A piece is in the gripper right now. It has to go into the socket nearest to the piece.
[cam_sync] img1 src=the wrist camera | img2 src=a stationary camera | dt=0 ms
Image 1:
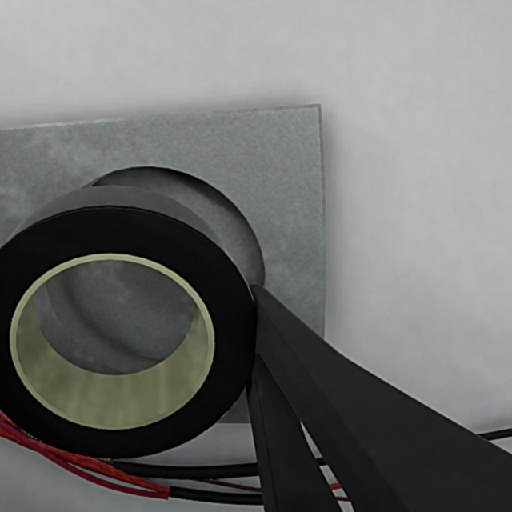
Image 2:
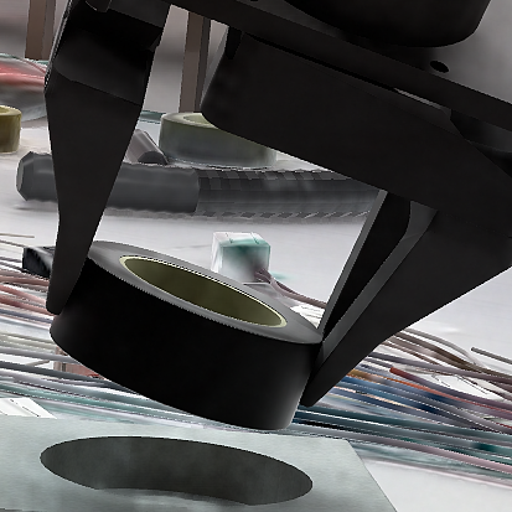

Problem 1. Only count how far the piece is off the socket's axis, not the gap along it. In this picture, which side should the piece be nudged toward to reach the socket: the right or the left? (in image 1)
It should be nudged toward the right.
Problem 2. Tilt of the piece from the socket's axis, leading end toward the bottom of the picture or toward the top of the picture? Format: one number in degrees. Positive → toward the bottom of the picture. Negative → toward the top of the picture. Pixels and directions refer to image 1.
-1
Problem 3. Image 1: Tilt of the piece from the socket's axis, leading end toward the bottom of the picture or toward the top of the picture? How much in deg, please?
up, 1°
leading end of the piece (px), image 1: [114, 306]
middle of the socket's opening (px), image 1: [149, 280]
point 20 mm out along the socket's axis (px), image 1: [129, 307]
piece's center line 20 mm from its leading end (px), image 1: [111, 347]
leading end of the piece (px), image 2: [169, 377]
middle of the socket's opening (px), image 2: [176, 469]
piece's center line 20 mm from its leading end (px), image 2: [201, 294]
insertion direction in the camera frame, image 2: [-0.09, 0.98, 0.15]
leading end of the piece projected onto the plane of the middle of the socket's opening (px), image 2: [160, 468]
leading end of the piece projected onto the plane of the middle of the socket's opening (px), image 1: [136, 278]
